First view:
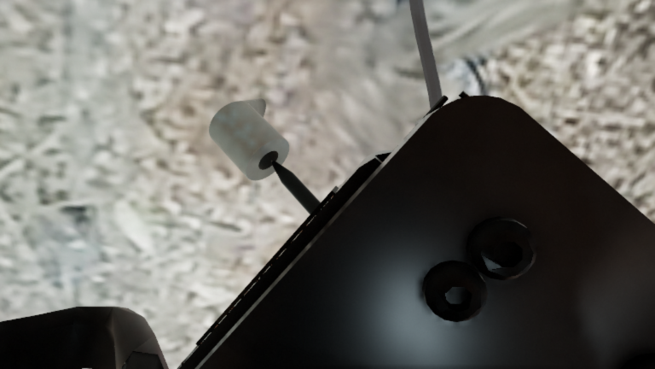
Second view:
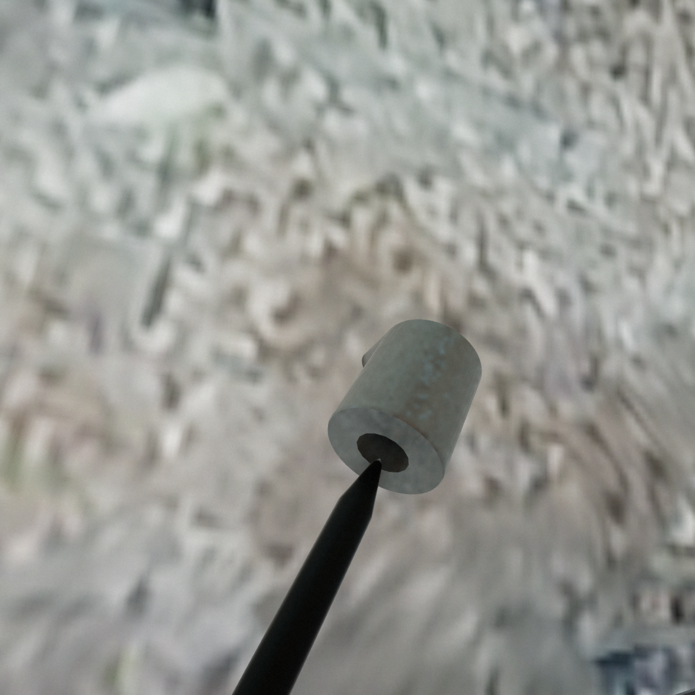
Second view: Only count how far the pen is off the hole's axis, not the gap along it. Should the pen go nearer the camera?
Yes

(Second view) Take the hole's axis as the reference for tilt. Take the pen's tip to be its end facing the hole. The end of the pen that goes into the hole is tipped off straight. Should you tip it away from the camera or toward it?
toward

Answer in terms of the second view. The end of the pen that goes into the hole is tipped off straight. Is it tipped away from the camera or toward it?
away

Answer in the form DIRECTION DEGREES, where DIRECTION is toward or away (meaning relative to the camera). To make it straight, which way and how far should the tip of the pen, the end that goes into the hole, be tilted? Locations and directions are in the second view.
toward 4
